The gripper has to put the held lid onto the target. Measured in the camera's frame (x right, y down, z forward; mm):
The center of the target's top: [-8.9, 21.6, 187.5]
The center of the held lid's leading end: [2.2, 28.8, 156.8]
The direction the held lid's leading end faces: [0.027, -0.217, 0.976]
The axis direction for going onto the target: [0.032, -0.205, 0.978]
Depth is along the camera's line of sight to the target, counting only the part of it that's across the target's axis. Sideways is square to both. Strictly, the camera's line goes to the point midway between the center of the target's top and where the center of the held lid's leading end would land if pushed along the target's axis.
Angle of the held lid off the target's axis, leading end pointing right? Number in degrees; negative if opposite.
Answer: 0
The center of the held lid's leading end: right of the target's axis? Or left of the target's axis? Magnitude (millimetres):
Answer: right, 12.1 mm
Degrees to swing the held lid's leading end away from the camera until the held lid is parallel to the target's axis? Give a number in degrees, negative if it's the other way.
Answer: 1
